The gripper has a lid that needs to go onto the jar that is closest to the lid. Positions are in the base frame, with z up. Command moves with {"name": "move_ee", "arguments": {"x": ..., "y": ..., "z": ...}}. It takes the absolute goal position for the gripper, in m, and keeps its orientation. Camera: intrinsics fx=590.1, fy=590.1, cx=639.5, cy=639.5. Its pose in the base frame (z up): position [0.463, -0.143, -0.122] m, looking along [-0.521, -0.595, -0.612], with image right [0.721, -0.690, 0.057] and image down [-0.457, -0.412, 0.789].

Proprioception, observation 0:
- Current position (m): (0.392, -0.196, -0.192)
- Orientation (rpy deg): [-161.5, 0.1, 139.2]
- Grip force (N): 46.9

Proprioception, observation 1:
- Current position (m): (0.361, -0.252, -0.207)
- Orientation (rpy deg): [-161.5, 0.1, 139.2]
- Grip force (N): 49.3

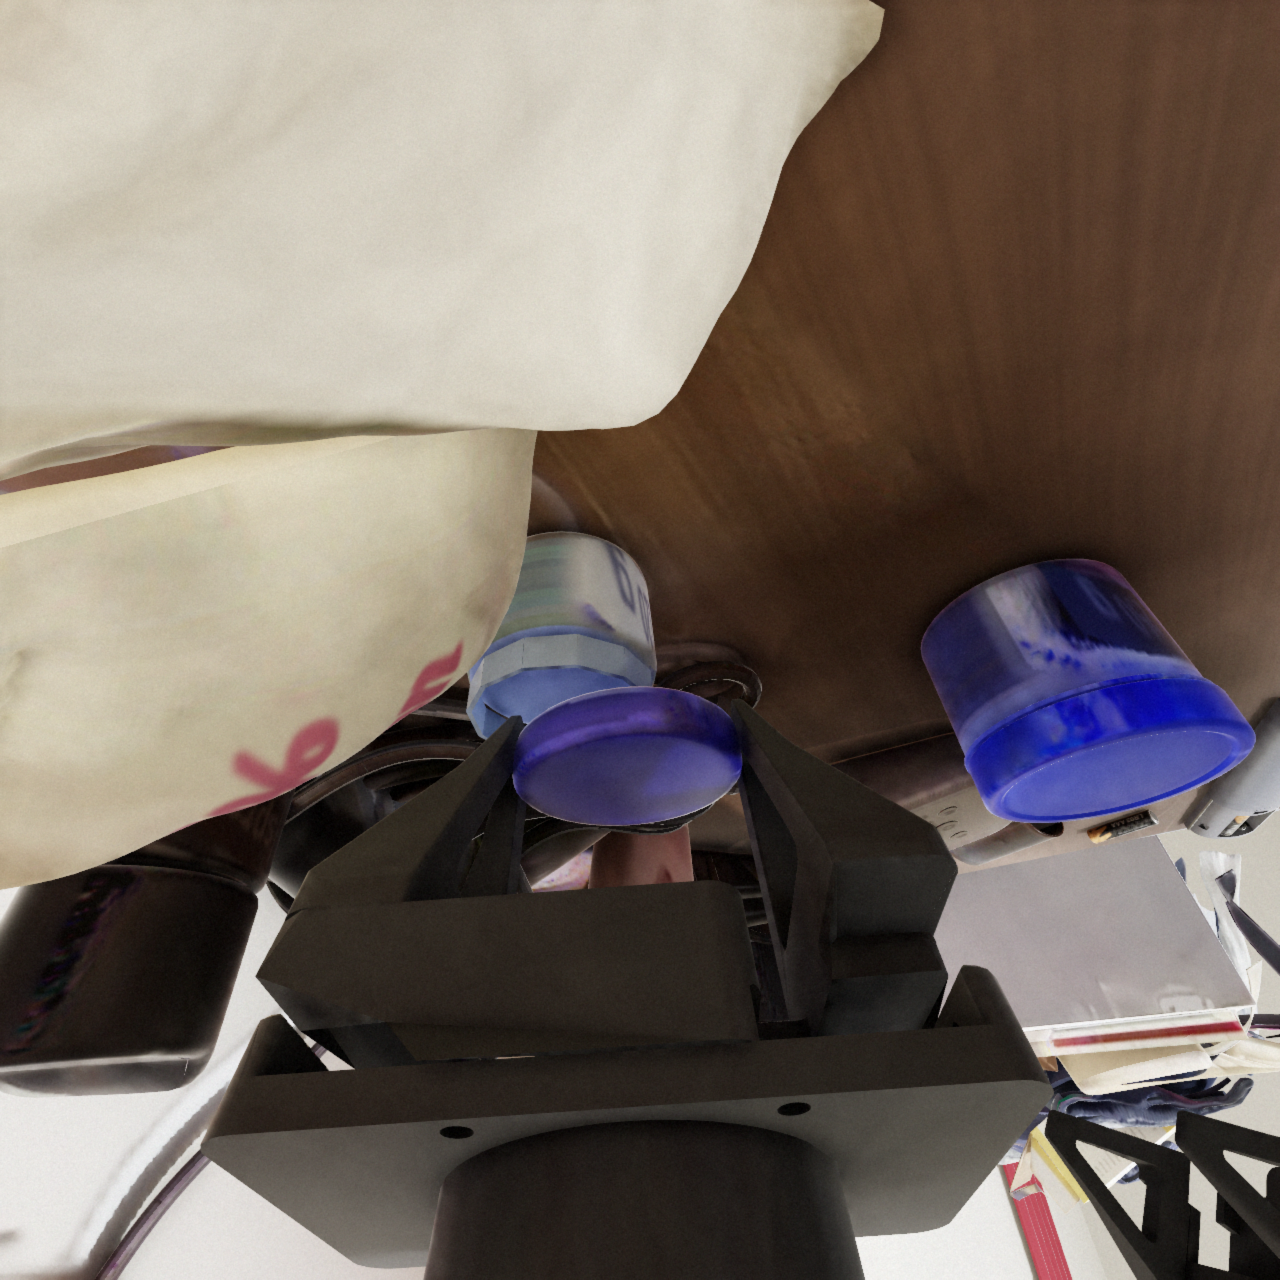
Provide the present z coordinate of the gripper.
-0.207 m
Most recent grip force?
49.3 N
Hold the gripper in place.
{"name": "move_ee", "arguments": {"x": 0.361, "y": -0.252, "z": -0.207}}
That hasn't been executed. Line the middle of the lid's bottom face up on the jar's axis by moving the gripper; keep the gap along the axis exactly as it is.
{"name": "move_ee", "arguments": {"x": 0.345, "y": -0.242, "z": -0.207}}
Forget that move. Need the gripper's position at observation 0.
(0.392, -0.196, -0.192)
